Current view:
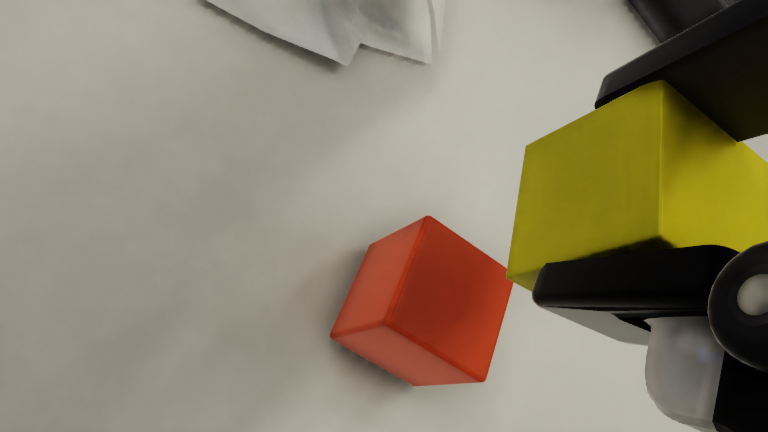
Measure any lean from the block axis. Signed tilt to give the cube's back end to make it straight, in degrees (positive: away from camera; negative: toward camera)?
-1.8°
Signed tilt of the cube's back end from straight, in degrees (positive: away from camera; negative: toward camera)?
+1.8°
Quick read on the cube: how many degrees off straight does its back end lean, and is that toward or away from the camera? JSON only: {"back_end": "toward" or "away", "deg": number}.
{"back_end": "away", "deg": 1.8}
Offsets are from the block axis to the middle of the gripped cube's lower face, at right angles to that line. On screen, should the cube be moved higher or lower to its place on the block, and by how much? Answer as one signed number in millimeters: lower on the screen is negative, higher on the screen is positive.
-4 mm
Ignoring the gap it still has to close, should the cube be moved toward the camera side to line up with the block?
Yes
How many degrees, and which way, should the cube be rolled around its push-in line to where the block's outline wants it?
7.9° clockwise.
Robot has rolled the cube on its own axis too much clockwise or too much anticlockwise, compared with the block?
anticlockwise
